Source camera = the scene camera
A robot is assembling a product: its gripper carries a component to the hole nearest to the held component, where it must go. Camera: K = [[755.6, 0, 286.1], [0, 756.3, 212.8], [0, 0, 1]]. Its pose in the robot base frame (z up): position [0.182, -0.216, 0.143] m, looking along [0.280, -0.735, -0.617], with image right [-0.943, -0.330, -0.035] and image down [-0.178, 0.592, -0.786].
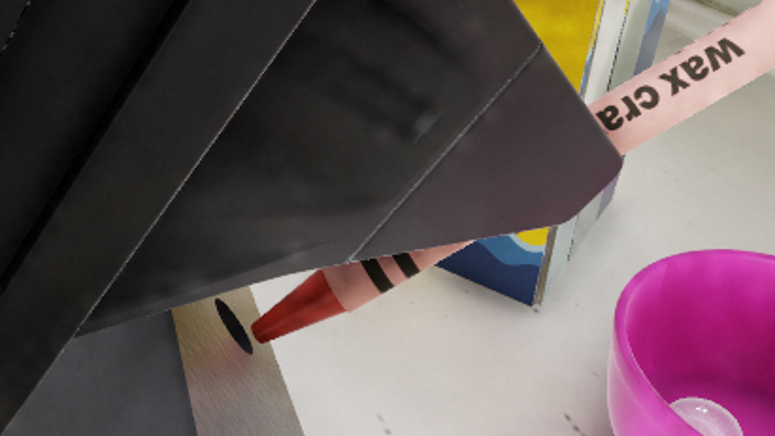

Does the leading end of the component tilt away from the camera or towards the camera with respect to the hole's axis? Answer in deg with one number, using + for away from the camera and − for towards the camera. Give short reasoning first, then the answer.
If it were straight, the component would be seen about 78° from end-on
It's seen about 74° from end-on
Its back end leans 78 - 74 = 4° towards the camera, so its leading end points away from the camera
Final answer: +4

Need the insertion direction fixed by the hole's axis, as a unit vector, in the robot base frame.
[0.70, 0.54, -0.46]

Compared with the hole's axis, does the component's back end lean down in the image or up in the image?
Down

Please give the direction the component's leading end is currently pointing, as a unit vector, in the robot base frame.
[0.75, 0.46, -0.48]

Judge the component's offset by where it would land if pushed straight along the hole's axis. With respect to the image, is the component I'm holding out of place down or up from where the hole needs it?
down

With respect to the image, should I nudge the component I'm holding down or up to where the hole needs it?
up

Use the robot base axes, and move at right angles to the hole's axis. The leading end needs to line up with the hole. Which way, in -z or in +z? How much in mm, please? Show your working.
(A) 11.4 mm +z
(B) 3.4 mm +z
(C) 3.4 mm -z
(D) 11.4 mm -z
Move down in the image ≈ -2.7 mm, along [-0.69, 0.38, -0.61]
Move away from the camera ≈ -2.7 mm, along [0.16, -0.75, -0.65]
z: -2.7 × -0.61 + -2.7 × -0.65 = 3.4 mm
Final answer: B

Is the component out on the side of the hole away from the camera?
Yes

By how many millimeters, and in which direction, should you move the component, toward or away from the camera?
2.7 mm toward the camera

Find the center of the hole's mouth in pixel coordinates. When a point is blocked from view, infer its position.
(234, 326)

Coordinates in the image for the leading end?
(255, 334)

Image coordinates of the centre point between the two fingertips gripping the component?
(557, 164)

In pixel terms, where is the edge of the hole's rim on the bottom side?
(252, 354)

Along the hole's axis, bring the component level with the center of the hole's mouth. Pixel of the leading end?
(248, 339)

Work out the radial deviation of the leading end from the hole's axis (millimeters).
3.8 mm
